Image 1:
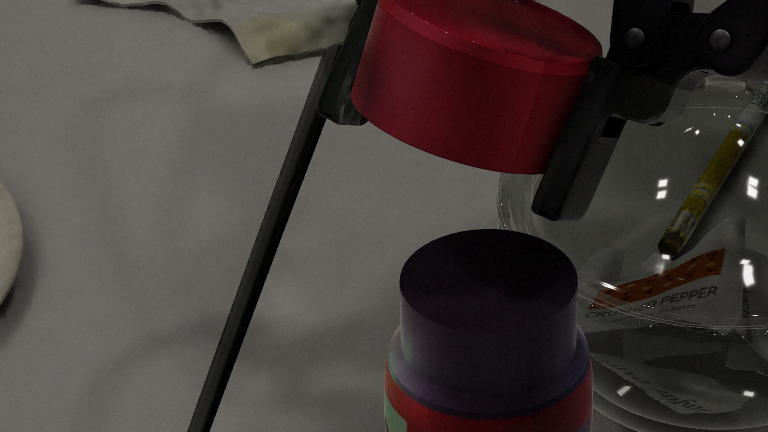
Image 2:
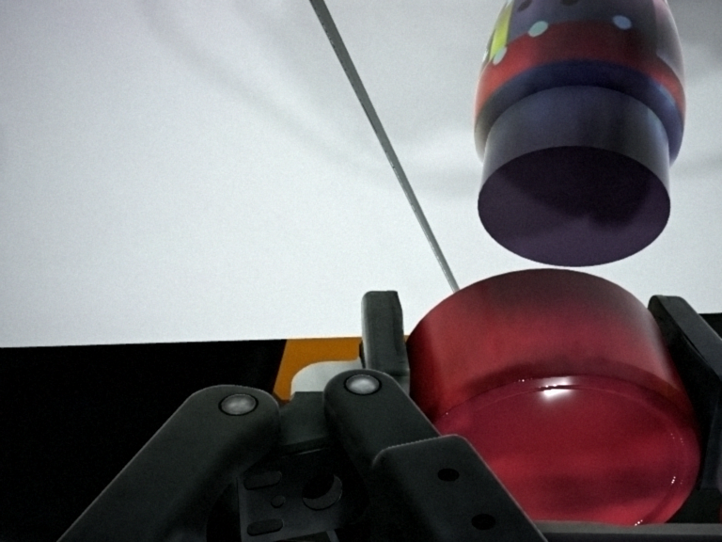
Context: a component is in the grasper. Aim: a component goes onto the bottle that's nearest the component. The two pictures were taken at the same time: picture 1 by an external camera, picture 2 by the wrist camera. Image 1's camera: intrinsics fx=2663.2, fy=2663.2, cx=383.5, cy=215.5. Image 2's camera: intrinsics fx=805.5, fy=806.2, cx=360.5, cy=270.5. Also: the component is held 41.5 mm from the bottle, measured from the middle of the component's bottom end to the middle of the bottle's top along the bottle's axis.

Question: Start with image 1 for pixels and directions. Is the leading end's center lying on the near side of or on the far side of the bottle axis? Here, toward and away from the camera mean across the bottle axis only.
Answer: far side
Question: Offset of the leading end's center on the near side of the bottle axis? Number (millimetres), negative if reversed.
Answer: -2
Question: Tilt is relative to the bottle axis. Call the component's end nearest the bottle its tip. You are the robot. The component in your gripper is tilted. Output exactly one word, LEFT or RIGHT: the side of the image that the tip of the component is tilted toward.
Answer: LEFT
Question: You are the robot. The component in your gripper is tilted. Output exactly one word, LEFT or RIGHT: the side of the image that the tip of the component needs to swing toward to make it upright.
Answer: RIGHT
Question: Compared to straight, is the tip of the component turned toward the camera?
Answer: Yes
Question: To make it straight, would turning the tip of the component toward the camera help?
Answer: No
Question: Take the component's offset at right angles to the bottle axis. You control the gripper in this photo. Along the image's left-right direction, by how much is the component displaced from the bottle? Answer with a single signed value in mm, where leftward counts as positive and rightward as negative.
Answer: +6 mm
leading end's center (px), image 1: (460, 126)
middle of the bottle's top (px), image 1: (488, 279)
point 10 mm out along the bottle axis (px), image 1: (488, 244)
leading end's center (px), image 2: (527, 372)
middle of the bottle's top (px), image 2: (570, 211)
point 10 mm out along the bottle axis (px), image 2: (568, 246)
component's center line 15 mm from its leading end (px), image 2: (538, 428)
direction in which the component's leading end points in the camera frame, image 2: [0.03, -0.58, 0.82]
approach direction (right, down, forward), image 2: [0.19, -0.81, 0.56]
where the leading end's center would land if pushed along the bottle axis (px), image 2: (541, 211)
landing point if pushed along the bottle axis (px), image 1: (462, 274)
